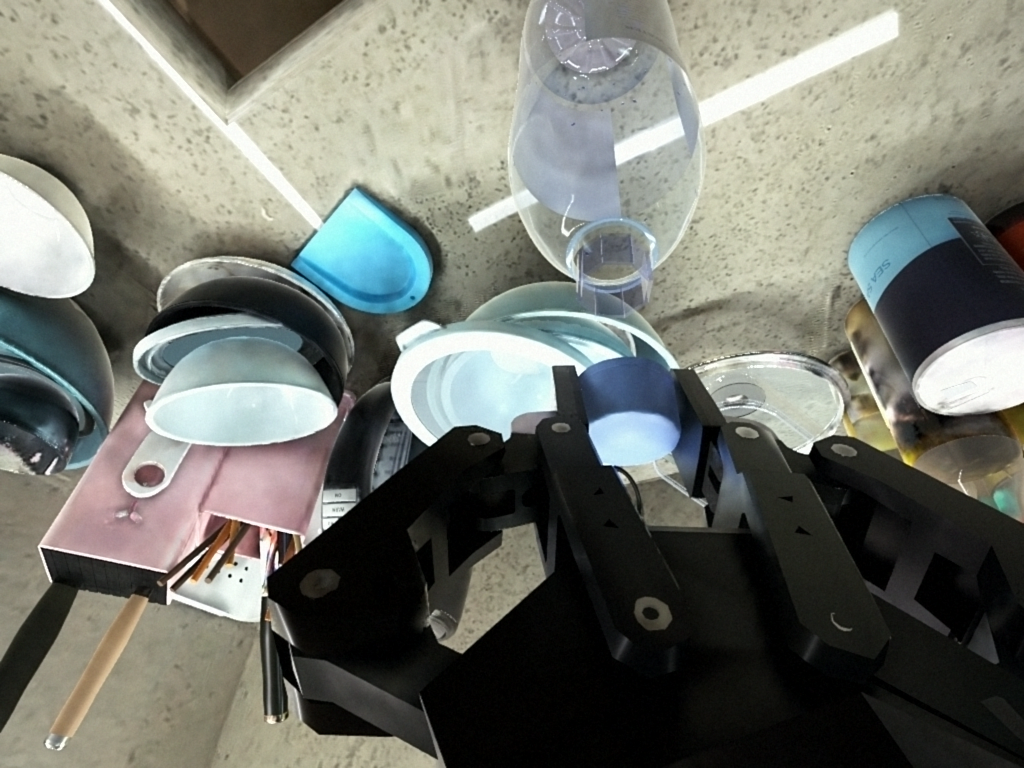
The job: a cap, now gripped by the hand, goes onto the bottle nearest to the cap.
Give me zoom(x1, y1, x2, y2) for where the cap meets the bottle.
zoom(420, 180, 750, 510)
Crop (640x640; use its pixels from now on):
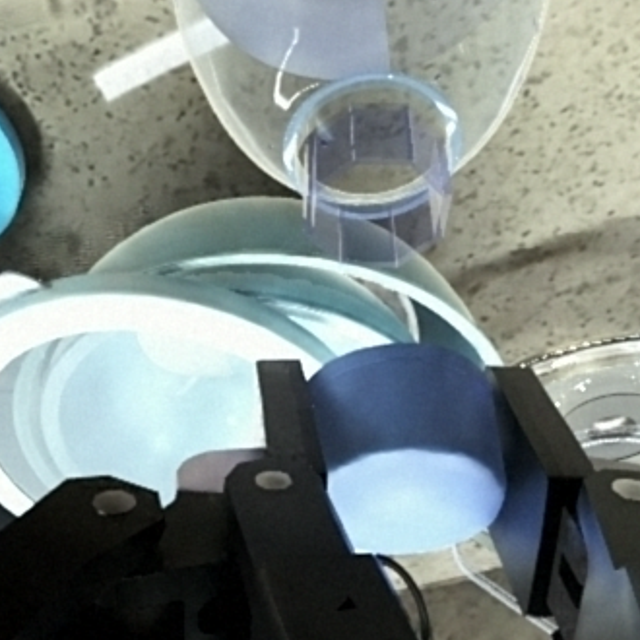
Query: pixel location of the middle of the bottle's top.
(376, 215)
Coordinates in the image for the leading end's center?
(392, 405)
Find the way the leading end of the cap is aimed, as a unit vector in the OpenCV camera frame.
[0.04, -0.78, 0.62]
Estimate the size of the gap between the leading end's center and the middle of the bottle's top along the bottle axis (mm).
29 mm
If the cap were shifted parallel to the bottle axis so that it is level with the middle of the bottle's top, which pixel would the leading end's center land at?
(382, 274)
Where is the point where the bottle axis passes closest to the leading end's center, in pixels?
(386, 346)
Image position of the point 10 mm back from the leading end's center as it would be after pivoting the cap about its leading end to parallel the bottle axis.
(396, 456)
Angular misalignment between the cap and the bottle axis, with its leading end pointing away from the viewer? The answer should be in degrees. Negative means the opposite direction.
-2.0
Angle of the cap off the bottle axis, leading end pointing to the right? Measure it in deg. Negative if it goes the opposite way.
-1.2
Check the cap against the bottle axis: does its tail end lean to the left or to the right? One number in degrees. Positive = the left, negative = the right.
-1.2
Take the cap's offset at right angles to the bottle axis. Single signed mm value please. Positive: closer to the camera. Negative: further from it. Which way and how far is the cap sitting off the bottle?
-13
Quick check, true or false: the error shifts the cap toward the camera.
False
